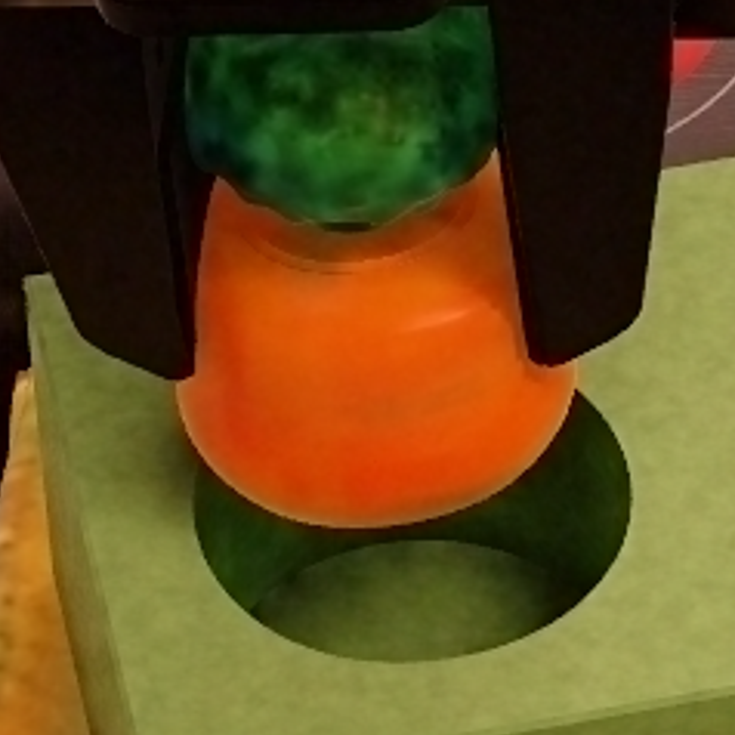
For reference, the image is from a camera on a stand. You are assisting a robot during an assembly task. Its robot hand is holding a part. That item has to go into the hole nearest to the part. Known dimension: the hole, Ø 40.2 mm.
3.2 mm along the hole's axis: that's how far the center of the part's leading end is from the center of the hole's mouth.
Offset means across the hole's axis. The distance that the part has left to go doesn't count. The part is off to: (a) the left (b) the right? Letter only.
a
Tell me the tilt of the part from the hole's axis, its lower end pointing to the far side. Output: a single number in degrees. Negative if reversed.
-10
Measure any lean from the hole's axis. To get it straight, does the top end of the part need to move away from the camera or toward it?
Toward
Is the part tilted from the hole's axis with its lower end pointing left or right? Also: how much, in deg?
right, 3 degrees
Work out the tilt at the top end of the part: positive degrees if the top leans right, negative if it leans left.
-3°
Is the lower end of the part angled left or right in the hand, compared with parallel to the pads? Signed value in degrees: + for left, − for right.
-1
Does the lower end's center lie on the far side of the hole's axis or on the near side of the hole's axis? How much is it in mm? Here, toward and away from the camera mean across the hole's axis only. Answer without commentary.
far side, 6.6 mm
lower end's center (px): (382, 422)
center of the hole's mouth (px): (411, 497)
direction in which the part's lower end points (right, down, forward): [0.10, 0.79, 0.60]
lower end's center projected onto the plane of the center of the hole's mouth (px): (383, 445)
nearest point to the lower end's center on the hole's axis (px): (410, 474)
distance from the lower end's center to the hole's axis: 7.0 mm
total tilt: 11 degrees
